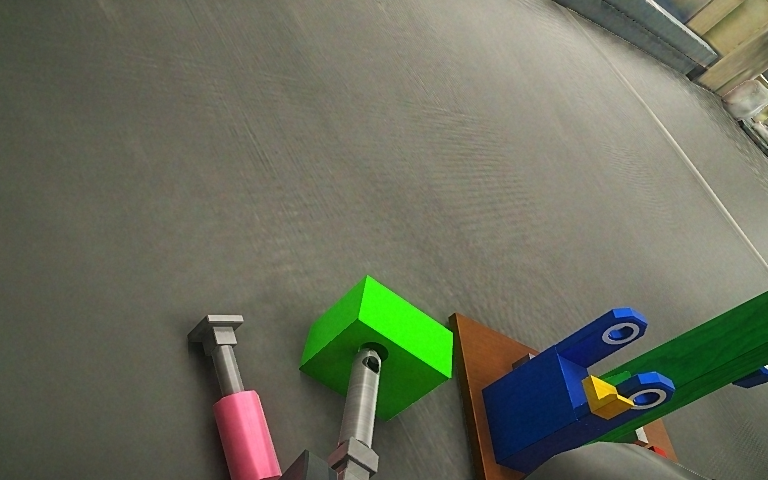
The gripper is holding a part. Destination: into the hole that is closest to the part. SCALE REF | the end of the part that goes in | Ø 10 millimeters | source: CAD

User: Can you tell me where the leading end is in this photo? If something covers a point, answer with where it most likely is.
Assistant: (367,355)
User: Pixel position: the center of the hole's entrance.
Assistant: (373,352)
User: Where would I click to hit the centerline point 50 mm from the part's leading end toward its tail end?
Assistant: (352,462)
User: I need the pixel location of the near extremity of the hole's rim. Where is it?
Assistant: (375,342)
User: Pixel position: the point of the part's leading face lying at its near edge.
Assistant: (369,346)
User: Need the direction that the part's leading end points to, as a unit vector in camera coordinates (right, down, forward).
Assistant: [0.07, -0.48, 0.88]
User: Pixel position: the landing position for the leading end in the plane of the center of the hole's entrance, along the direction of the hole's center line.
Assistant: (368,351)
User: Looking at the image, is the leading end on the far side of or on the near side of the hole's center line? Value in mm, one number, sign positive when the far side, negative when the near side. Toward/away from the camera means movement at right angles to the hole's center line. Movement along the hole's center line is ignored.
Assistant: 0.0
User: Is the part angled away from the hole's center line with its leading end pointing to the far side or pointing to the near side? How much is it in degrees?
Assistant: Far side, 9 deg
